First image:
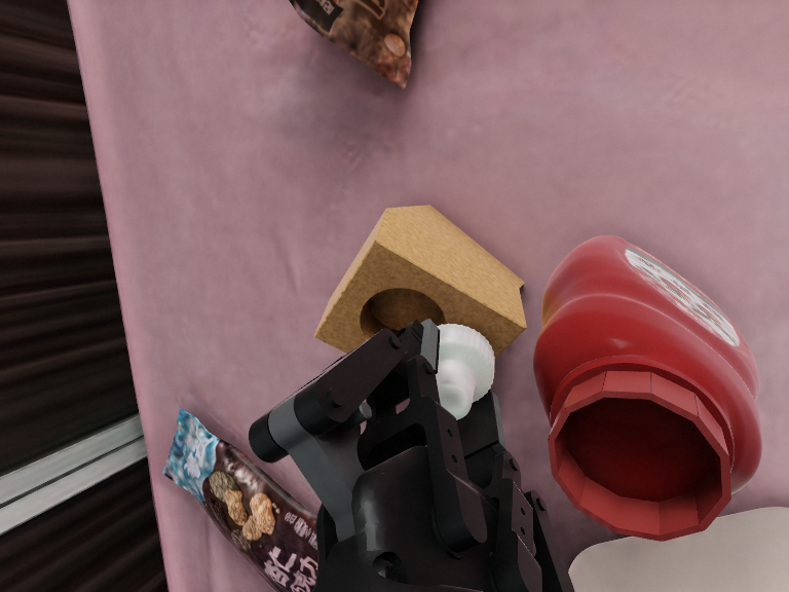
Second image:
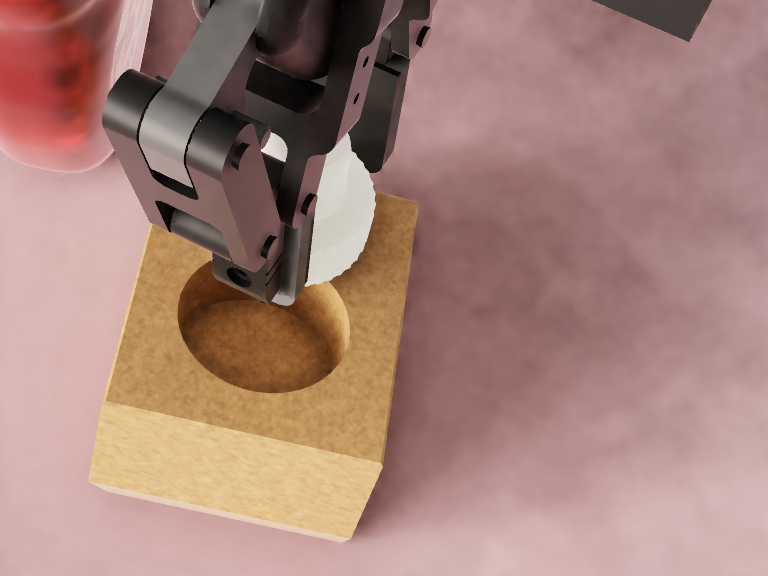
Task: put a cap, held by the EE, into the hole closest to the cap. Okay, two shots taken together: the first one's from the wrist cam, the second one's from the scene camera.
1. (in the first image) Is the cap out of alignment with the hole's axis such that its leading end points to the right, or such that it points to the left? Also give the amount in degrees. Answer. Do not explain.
3 deg right

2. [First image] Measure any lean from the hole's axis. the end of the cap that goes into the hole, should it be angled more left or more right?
left

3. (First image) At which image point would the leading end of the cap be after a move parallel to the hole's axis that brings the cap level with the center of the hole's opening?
(453, 353)

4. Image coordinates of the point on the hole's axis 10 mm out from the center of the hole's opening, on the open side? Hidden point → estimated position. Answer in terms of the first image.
(400, 337)

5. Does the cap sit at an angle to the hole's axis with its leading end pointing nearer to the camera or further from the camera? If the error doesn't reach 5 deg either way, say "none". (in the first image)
none

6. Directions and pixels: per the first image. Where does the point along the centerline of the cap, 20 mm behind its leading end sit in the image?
(449, 384)

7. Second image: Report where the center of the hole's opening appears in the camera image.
(264, 319)

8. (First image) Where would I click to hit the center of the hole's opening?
(402, 324)

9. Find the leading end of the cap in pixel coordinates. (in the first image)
(452, 356)

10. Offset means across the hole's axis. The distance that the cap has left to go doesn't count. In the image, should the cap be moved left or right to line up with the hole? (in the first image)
Left

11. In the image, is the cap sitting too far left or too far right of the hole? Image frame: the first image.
Right

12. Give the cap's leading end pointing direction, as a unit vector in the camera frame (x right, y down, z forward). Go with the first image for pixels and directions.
[0.18, -0.49, 0.85]

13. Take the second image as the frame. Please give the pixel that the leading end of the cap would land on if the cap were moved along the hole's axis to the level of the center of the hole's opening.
(286, 226)

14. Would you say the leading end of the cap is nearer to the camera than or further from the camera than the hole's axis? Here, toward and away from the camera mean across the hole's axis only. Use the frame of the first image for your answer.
further

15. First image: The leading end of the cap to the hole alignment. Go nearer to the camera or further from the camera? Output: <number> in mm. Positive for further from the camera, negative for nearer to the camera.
-14.9

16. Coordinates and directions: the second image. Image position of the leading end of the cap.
(288, 220)
